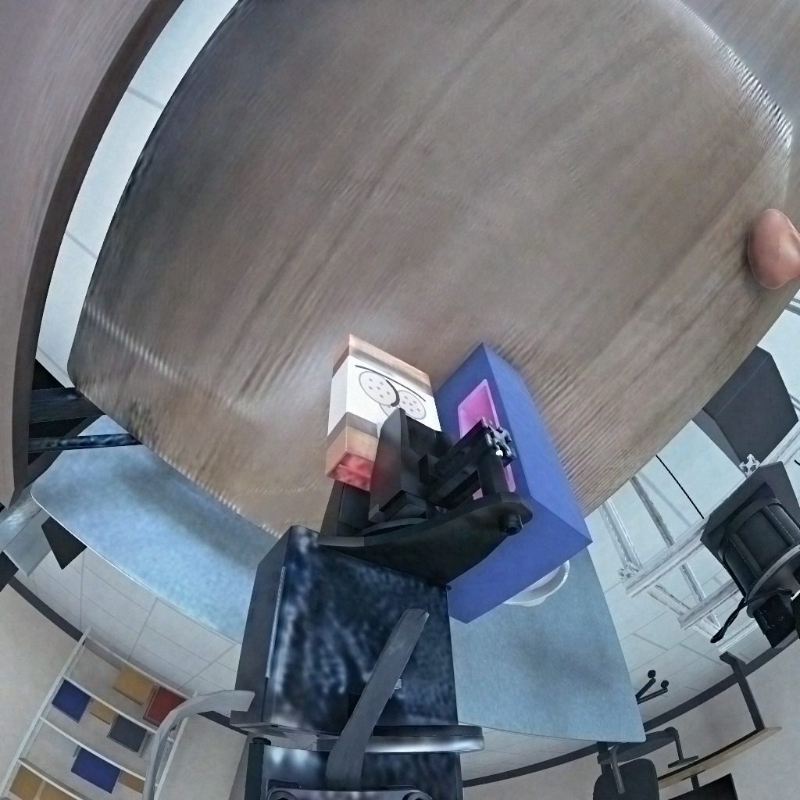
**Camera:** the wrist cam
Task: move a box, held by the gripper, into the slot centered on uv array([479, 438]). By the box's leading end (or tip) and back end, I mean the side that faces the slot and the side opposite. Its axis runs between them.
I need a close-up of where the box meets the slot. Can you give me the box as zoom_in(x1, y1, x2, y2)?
zoom_in(280, 290, 590, 600)
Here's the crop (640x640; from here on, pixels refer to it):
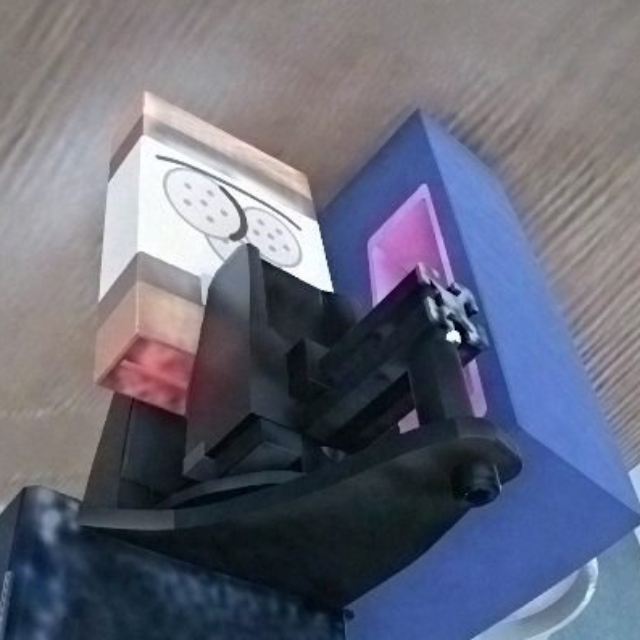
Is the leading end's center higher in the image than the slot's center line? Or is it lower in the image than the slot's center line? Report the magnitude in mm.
Lower, 12.0 mm
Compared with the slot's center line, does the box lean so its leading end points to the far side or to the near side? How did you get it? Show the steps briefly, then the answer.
If it were straight, the box would be seen about 71° from end-on
It's seen about 59° from end-on
Its back end leans 71 - 59 = 12° to the near side, so its leading end points to the far side
Answer: Far side
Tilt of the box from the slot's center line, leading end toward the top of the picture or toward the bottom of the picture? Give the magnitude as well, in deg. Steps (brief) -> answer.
Leading end at x=309, y=298
30 mm back along its center line: x=192, y=246
If it were straight, that would be at x=199, y=218
The difference has a component of 24.3 px toward the bottom of the picture
At about 4.85 px/mm, that's 24.3 / 4.85 = 5.0 mm
Its back end leans asin(5.0 / 30) = 10° that way, so its leading end points toward the top of the picture
Answer: Up, 10°
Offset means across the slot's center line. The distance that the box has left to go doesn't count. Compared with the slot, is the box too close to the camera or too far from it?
Too far
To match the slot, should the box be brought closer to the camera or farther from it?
Closer
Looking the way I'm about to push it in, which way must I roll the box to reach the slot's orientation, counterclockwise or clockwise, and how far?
Counterclockwise, 5°.
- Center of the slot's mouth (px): x=413, y=306
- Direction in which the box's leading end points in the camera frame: [0.82, 0.39, 0.42]
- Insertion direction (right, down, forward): [0.79, 0.58, 0.22]
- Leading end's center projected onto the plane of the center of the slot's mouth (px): x=361, y=336
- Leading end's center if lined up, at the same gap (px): x=359, y=265
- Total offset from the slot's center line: 17.5 mm
